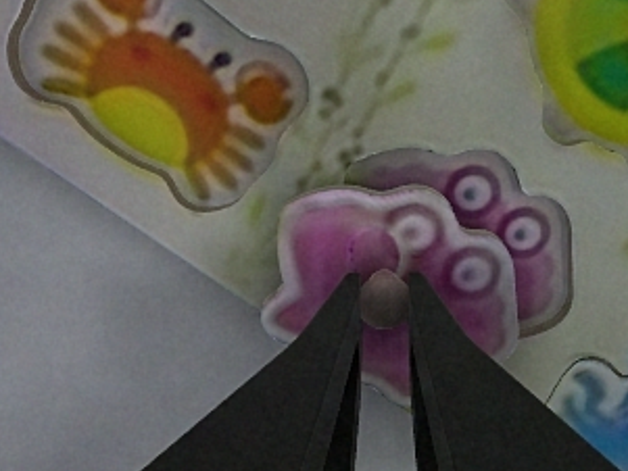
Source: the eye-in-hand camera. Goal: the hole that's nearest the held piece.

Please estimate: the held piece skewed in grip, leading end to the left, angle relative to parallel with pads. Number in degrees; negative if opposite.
+1
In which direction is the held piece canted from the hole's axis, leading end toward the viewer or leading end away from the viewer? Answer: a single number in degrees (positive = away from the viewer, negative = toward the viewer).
0
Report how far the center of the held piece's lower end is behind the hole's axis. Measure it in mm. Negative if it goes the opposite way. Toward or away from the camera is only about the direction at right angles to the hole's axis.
+4
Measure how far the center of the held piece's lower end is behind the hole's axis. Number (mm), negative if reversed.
+4
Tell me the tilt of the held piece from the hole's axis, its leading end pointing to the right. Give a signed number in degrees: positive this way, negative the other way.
0
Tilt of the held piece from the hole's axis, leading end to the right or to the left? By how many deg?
0°
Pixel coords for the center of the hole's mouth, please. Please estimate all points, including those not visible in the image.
(453, 255)
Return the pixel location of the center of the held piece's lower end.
(392, 288)
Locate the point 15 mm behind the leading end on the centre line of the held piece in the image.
(394, 324)
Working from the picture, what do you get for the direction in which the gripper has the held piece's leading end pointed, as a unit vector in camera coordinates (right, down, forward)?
[-0.03, -0.29, 0.96]
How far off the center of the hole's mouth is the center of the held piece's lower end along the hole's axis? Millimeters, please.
3 mm
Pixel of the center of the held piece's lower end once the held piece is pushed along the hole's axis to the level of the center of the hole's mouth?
(392, 282)
